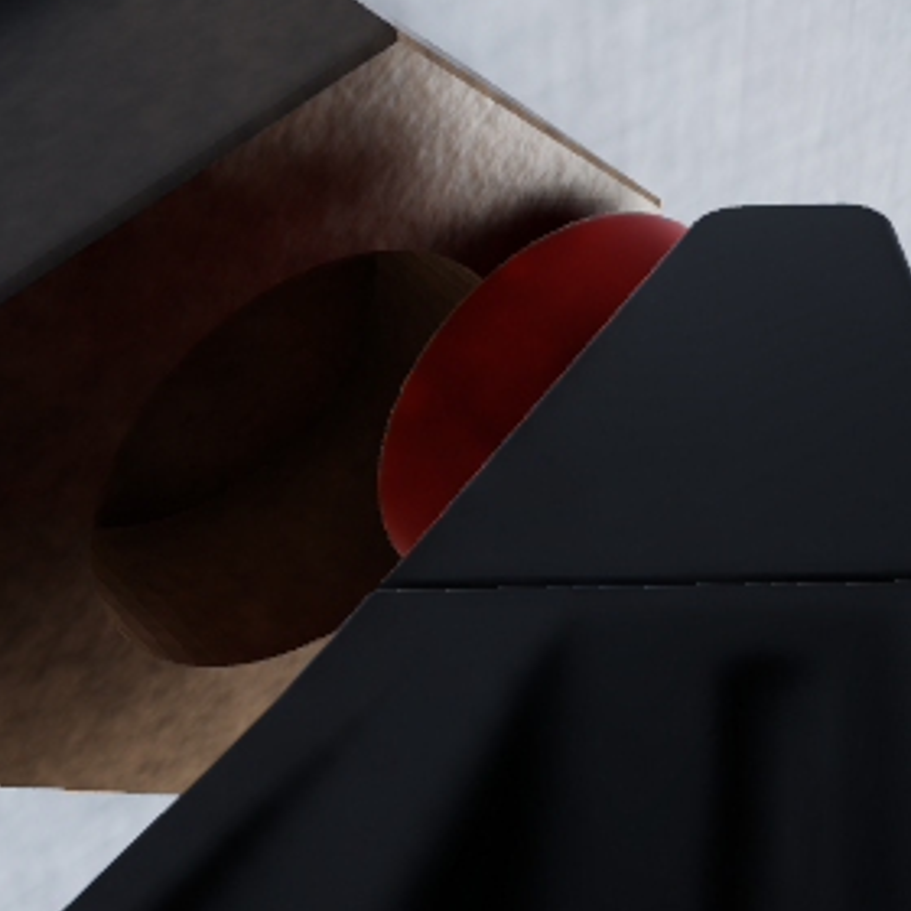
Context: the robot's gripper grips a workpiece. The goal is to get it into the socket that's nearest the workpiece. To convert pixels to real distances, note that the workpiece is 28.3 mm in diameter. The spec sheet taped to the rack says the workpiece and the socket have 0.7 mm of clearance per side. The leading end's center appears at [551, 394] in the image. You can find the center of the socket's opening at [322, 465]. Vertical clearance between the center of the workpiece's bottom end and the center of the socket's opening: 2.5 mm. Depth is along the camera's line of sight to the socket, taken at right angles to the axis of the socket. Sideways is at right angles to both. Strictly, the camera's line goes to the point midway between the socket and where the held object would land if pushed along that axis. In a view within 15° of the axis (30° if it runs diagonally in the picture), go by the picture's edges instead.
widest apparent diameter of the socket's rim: 504 px
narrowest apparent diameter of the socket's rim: 316 px
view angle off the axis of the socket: 51°
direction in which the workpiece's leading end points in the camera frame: [-0.71, -0.51, 0.49]
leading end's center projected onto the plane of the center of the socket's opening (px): [528, 375]
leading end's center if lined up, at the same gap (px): [346, 487]
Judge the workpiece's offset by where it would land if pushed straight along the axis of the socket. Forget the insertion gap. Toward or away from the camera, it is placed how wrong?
Too far away from the camera
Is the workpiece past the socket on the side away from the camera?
Yes
